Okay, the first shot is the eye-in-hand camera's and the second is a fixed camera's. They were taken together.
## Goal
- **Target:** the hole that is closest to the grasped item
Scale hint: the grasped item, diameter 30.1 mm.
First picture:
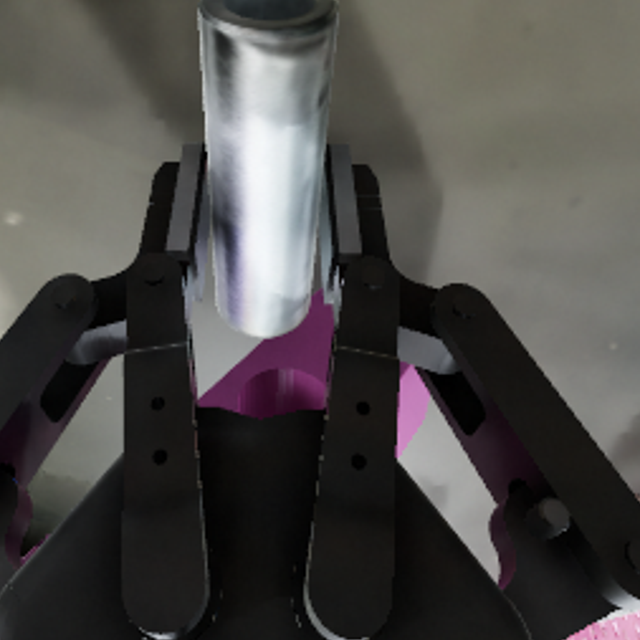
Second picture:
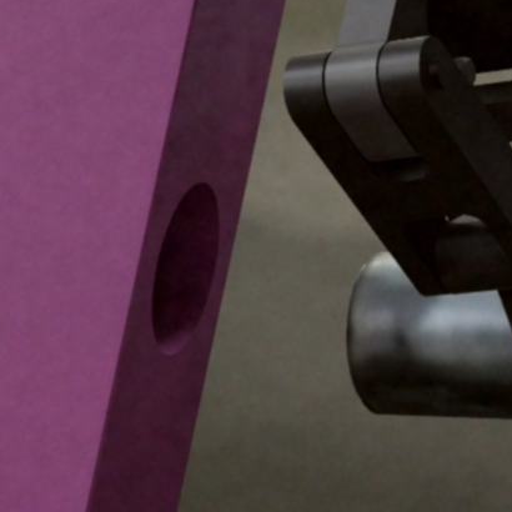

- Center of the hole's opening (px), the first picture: [285, 404]
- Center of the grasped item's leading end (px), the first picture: [263, 300]
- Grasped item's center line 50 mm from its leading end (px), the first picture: [265, 183]
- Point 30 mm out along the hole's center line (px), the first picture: [289, 336]
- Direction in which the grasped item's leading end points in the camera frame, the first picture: [0.00, 0.75, 0.66]
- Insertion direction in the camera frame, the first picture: [-0.01, 0.87, 0.48]
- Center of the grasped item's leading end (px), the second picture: [376, 333]
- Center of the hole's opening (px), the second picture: [186, 268]
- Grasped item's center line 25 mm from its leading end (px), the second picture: [502, 336]
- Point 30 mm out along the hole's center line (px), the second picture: [338, 301]
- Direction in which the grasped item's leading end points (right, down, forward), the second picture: [-0.90, -0.02, 0.43]
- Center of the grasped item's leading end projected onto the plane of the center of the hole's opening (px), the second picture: [204, 296]
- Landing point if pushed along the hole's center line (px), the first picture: [260, 377]
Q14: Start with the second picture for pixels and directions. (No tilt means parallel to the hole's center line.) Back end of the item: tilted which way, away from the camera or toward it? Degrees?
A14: Toward the camera, 7°
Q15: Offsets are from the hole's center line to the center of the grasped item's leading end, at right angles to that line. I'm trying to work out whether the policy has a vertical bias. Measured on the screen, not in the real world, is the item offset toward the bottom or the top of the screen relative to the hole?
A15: Bottom
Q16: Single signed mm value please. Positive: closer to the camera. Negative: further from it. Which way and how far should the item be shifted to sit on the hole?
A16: 14
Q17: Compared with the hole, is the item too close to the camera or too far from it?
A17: Too far
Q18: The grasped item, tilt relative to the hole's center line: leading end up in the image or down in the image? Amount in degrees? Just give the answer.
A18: Down, 10 degrees
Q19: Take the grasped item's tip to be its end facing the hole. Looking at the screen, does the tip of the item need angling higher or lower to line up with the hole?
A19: Higher
